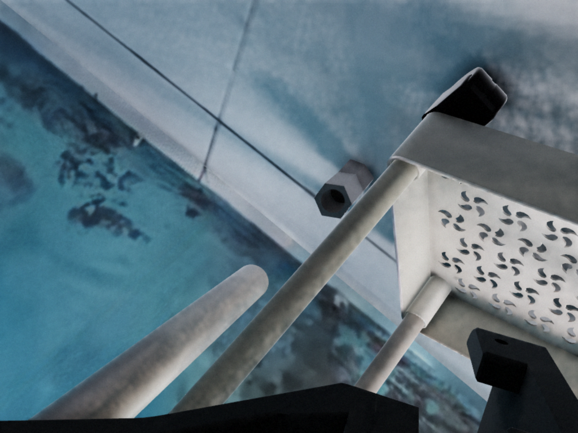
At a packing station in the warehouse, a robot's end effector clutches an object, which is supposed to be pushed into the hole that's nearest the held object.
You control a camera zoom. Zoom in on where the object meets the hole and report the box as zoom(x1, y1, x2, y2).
zoom(170, 150, 370, 350)
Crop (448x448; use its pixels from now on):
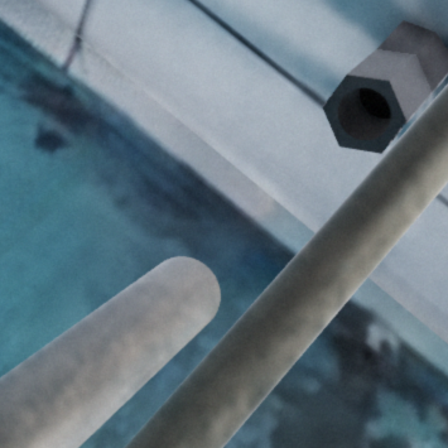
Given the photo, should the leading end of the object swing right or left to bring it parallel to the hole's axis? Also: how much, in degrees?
Right, 3°
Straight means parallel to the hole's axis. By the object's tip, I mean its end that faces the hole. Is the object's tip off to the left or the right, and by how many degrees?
The left, 3°
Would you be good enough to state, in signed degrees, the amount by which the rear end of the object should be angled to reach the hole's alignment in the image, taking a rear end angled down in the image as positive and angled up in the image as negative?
+7°
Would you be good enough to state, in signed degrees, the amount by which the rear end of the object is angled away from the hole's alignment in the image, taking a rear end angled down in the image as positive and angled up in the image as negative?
-7°
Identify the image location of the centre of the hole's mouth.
(364, 114)
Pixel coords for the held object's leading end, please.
(184, 293)
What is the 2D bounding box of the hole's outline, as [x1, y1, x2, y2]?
[337, 87, 390, 140]
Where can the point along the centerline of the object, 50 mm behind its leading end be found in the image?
(102, 361)
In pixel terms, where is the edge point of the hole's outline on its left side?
(337, 112)
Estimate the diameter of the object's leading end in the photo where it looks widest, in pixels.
76 px
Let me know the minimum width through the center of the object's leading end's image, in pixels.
71 px
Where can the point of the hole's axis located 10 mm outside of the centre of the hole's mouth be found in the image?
(357, 121)
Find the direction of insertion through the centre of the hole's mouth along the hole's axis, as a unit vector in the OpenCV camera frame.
[0.28, -0.24, 0.93]
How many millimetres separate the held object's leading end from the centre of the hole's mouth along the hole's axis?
168 mm
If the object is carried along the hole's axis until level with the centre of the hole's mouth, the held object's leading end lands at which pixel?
(363, 113)
